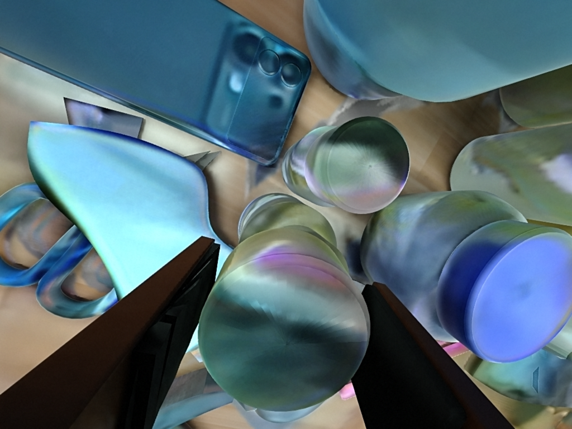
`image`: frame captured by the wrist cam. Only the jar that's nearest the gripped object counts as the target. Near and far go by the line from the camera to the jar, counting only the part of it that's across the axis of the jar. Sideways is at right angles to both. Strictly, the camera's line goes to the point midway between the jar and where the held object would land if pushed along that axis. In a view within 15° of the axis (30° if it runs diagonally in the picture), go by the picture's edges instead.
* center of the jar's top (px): (306, 282)
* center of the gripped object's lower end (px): (282, 292)
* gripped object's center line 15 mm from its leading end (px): (283, 322)
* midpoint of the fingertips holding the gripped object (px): (285, 296)
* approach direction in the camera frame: [-0.19, -0.19, 0.96]
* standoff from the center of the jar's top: 7.3 mm
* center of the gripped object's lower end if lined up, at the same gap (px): (312, 291)
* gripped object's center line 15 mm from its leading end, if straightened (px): (291, 321)
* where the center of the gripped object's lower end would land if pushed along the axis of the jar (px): (279, 282)
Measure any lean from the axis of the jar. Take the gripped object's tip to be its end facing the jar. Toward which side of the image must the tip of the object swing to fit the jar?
Left
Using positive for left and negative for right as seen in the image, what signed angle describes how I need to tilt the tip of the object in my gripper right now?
8.0°
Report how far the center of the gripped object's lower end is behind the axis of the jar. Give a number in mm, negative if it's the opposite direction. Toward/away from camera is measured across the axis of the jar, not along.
-5.2
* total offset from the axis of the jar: 11.4 mm
